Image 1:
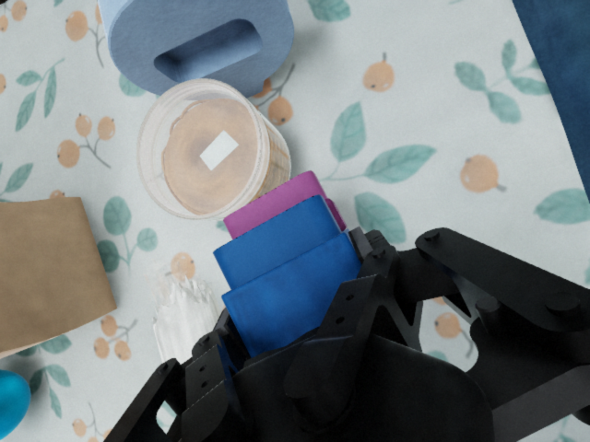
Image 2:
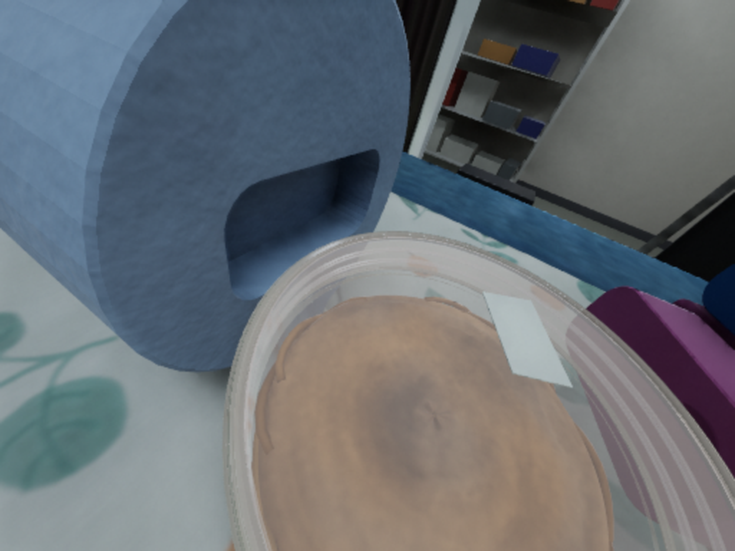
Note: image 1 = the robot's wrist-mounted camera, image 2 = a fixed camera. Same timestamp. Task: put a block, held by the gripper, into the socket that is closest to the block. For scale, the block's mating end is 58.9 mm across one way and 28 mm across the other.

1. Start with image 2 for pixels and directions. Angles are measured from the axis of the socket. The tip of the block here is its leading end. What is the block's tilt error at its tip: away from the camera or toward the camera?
The tip is off by 11° toward the camera.

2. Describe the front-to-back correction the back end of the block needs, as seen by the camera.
Leaning toward the camera

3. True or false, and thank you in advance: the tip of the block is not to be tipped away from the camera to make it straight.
False

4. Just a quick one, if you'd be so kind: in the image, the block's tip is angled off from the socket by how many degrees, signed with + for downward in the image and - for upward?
+5°

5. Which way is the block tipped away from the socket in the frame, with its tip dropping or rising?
dropping

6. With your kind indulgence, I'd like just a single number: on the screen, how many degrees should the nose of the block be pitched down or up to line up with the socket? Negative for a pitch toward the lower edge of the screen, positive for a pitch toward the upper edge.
+5°

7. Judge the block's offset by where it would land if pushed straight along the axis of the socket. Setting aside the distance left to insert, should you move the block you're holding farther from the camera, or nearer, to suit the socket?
Nearer
